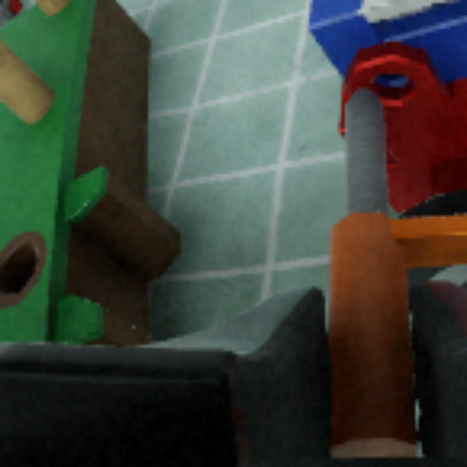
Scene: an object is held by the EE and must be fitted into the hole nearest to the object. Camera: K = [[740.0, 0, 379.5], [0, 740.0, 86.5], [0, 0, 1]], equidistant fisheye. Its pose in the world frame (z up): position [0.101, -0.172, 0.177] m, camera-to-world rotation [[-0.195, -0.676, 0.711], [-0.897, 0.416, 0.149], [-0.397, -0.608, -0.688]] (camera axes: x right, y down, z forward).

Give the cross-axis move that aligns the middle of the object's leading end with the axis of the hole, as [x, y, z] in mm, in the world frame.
[-1.3, -5.3, -2.2]
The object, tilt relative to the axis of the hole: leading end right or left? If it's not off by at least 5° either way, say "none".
none
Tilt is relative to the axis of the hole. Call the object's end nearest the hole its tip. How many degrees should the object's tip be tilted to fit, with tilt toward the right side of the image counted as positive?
3°
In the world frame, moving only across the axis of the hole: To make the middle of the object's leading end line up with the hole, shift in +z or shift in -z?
-z
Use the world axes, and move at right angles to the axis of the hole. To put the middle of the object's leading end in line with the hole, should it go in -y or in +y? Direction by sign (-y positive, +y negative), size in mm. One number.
+5.3
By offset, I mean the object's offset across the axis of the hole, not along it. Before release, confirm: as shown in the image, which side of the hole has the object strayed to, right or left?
Left
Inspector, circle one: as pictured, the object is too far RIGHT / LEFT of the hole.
Left
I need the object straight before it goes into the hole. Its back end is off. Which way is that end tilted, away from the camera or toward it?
Toward the camera.
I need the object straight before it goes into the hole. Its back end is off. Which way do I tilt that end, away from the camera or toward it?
Away from the camera.
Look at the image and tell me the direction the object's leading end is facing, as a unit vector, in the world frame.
[0.99, -0.13, -0.10]
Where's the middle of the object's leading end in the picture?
(364,95)
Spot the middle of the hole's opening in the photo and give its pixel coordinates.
(391,90)
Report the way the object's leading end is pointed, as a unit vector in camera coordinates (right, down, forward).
[-0.03, -0.66, 0.75]
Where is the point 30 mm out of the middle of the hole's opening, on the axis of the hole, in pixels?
(388,209)
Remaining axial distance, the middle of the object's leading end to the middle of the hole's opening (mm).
1.5 mm
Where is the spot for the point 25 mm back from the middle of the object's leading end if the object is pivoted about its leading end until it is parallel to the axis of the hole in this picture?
(358,193)
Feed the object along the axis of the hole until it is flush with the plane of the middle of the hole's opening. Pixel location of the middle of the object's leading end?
(364,89)
